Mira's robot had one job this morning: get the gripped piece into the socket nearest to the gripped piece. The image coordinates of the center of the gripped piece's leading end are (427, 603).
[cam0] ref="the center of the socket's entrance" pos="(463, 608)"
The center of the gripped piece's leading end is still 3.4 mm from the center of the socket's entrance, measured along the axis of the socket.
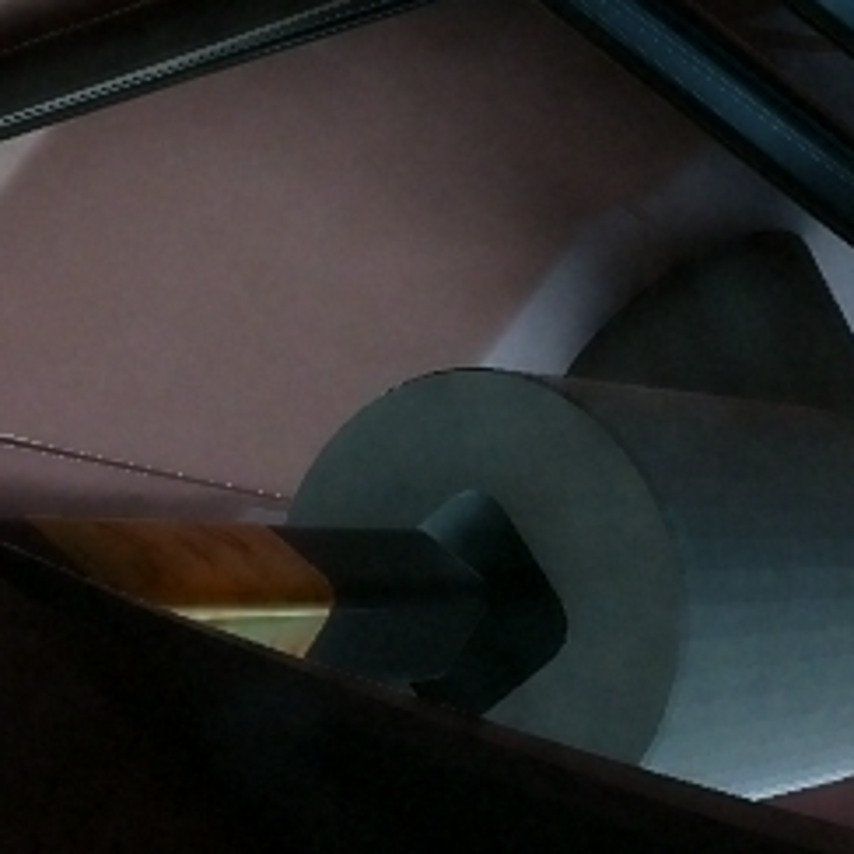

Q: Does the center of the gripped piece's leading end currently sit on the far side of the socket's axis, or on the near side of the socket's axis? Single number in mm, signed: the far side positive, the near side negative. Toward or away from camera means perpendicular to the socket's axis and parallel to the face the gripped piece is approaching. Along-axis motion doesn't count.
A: 0
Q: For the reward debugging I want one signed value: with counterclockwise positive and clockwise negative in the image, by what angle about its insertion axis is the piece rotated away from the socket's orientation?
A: 19°
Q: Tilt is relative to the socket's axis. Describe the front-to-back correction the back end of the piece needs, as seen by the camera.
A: Leaning away from the camera
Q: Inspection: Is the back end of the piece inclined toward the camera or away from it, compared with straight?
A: The back end is inclined 5° toward the camera.
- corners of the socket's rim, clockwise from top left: (352, 583), (481, 472), (583, 635), (444, 745)
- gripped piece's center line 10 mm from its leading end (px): (341, 606)
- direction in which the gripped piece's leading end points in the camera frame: [0.52, 0.13, 0.84]
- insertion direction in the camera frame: [0.60, 0.11, 0.80]
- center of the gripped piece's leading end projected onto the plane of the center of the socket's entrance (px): (458, 601)
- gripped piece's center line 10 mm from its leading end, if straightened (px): (328, 608)
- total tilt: 5°
